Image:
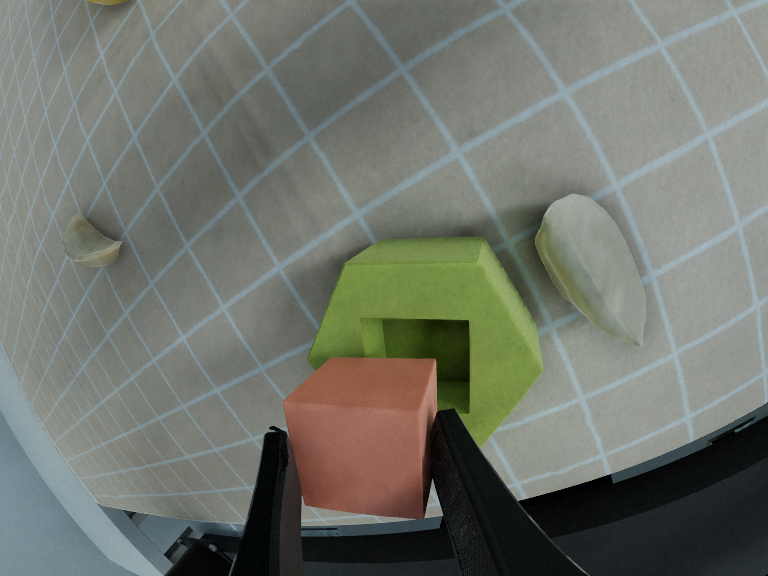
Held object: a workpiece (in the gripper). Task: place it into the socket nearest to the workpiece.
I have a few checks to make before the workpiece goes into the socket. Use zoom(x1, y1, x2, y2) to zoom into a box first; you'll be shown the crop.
zoom(260, 240, 580, 560)
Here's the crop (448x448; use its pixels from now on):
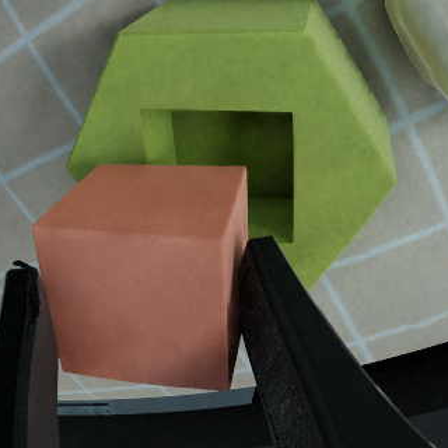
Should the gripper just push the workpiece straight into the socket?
Not yet. Swing the workpiece's back end 10° further from the camera, pivoting on its leading end. Shift the workpiece 4 mm to the right and 13 mm nearer to the camera. Then push it straight in.
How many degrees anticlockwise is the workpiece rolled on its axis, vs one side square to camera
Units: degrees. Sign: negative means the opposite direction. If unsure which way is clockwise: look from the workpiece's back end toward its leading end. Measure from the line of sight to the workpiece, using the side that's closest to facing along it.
28
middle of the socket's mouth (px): (219, 179)
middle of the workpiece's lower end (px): (175, 232)
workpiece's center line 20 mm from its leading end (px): (153, 275)
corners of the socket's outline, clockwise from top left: (139, 108), (293, 111), (293, 244), (157, 233)
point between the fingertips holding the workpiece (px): (143, 275)
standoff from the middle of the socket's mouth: 9 mm
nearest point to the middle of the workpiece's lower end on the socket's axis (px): (210, 199)
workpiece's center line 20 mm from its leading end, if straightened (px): (147, 286)
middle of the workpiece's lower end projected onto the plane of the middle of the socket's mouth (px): (186, 212)
